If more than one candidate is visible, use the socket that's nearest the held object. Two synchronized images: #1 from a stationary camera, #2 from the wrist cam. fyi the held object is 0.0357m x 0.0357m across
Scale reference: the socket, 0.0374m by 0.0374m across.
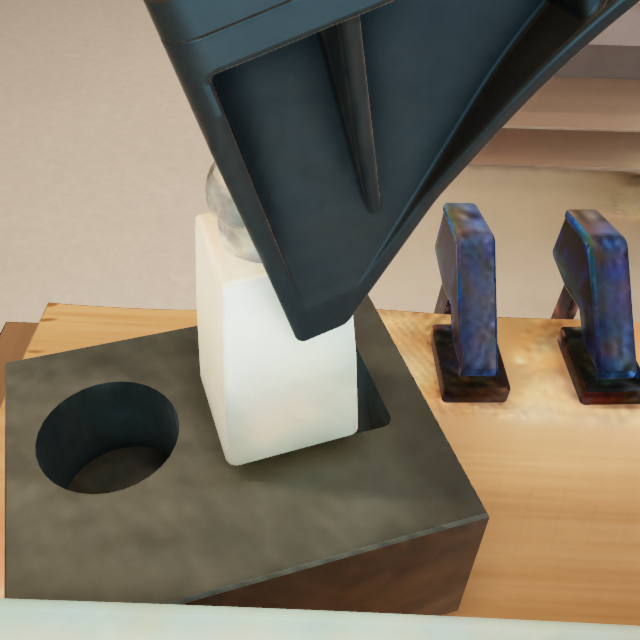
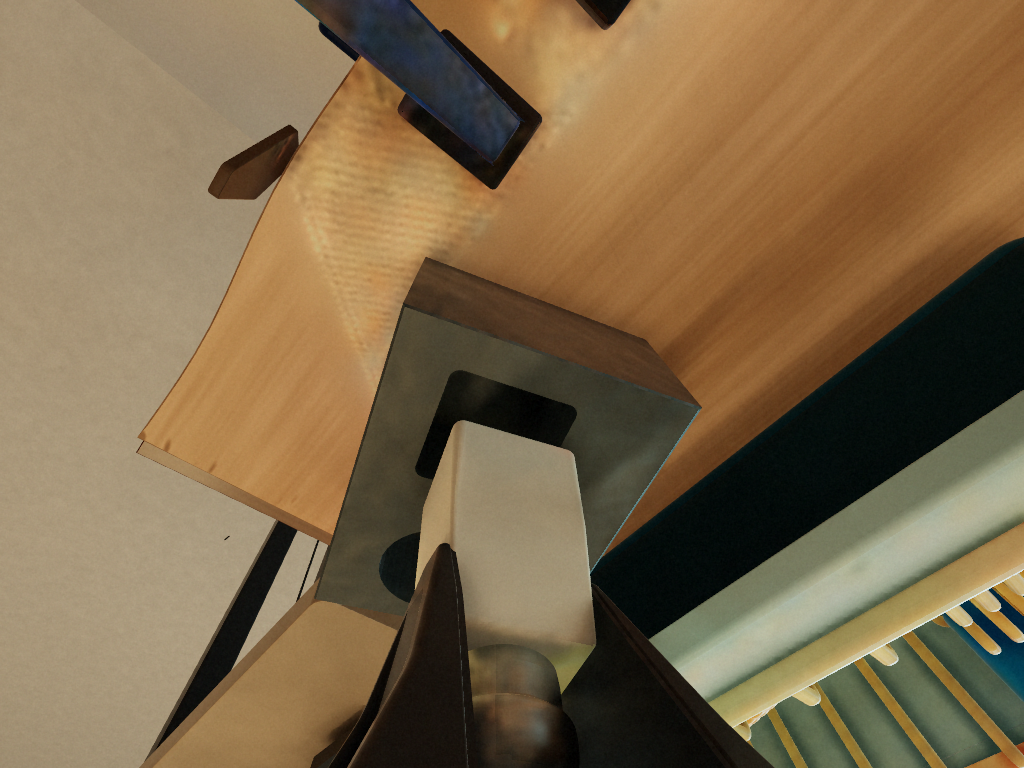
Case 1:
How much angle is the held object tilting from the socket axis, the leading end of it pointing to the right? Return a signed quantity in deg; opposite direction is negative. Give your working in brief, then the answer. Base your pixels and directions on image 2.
Leading end at (496, 481)
50 mm back along its center line: (498, 648)
If it were straight, that would be at (504, 649)
The difference has a component of 5.7 px to the left
At about 5.11 px/mm, that's 5.7 / 5.11 = 1.1 mm
Its tail end leans asin(1.1 / 50) = 1° that way, so its leading end points to the right
Answer: 1

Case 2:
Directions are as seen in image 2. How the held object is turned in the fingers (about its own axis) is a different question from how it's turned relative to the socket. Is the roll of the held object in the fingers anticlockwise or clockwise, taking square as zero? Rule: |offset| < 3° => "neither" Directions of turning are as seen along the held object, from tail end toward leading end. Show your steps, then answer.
Across its leading end, its midline runs from (437, 466) to (553, 496)
Square in the fingers, that would run from (438, 464) to (551, 498)
So it's rolled about 2° anticlockwise
Answer: neither

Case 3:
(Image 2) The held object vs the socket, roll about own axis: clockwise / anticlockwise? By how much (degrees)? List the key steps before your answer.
Across its leading end, its midline runs from (437, 466) to (553, 496)
Matched to the socket, that would run from (438, 465) to (552, 498)
So it's rolled about 2° anticlockwise
Answer: Anticlockwise, 2°

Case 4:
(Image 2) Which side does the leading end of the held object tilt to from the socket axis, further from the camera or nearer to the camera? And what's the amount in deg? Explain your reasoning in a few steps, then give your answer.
If it were straight, the held object would be seen about 40° from end-on
It's seen about 40° from end-on
Its tail end leans 40 - 40 = 0°
Answer: 0°

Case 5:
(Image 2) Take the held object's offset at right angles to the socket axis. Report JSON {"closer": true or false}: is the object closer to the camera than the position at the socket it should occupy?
{"closer": false}

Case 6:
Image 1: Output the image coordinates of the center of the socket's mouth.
(308, 389)

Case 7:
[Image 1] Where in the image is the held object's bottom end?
(276, 402)

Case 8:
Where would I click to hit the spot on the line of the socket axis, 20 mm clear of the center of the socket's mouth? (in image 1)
(309, 339)

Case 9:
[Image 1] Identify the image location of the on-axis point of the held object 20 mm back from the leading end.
(274, 349)

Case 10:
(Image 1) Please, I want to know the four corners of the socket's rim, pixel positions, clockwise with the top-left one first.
(230, 356), (349, 332), (394, 424), (260, 456)

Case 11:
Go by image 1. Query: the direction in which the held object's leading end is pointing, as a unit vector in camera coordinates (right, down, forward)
[-0.01, 0.74, 0.67]

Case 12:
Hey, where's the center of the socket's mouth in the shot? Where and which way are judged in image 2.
(494, 442)

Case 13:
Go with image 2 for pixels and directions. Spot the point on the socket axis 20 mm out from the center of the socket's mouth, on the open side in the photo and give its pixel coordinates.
(496, 489)

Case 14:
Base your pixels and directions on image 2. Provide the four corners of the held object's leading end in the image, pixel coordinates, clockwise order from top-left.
(456, 415), (577, 450), (531, 538), (421, 511)

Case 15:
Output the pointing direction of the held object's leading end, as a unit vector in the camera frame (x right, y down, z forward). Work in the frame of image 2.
[-0.04, -0.46, 0.89]

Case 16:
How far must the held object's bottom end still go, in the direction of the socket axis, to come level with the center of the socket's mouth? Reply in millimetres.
3.3 mm

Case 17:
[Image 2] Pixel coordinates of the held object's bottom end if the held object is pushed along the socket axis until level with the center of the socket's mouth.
(496, 474)

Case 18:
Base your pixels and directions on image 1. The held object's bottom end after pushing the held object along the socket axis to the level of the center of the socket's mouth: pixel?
(276, 409)

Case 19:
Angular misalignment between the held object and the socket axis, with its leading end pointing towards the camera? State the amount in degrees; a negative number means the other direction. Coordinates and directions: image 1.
1

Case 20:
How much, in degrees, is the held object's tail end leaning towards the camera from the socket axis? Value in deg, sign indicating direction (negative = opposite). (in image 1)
-1
